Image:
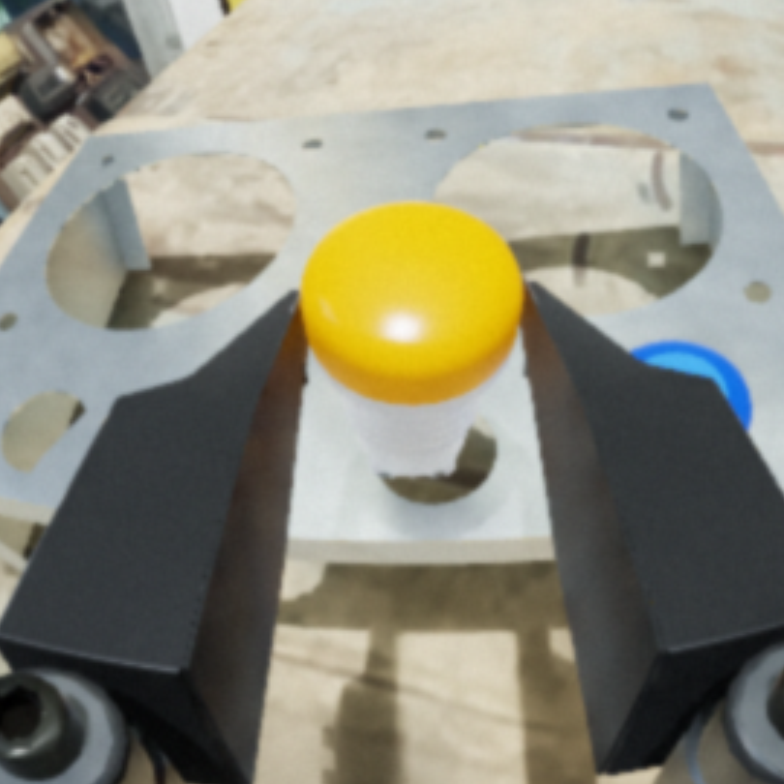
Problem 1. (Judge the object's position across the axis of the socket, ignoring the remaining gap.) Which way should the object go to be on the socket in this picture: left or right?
right
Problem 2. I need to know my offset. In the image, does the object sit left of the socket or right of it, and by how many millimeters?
Left of it, 4.0 mm
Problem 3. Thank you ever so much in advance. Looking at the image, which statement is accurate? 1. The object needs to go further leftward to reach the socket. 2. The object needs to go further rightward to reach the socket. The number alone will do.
2
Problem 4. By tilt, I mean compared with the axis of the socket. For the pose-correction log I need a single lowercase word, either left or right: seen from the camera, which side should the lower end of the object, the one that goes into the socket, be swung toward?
right
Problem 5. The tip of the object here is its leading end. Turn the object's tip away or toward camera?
toward
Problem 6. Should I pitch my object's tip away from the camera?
No.
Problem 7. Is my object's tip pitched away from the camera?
Yes.
